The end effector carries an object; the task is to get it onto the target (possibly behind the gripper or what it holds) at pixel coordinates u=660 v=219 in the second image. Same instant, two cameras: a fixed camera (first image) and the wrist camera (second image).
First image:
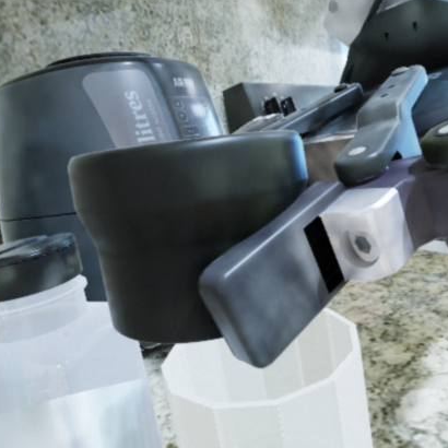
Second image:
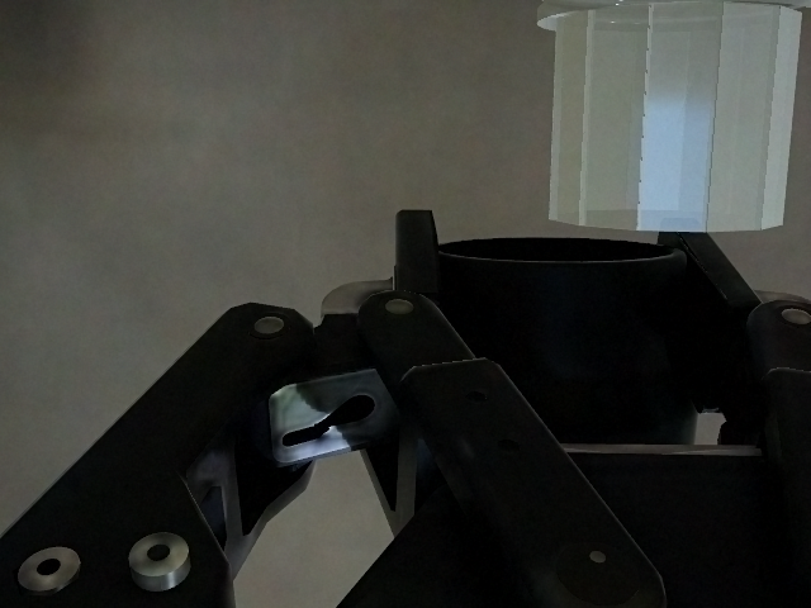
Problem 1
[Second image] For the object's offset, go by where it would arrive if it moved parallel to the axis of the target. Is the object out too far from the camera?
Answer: No
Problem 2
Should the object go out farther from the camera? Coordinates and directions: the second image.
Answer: Yes
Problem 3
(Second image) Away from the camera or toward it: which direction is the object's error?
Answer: Toward the camera.
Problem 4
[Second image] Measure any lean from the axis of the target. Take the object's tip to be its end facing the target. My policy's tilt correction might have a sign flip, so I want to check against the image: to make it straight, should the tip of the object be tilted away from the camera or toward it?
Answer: The tip should be tilted toward the camera.
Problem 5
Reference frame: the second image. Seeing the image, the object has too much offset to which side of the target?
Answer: The left
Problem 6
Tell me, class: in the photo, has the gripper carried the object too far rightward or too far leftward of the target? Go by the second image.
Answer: It has carried it too far leftward.
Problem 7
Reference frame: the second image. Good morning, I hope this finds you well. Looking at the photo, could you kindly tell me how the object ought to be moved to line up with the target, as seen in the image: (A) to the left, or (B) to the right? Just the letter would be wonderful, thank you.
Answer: B
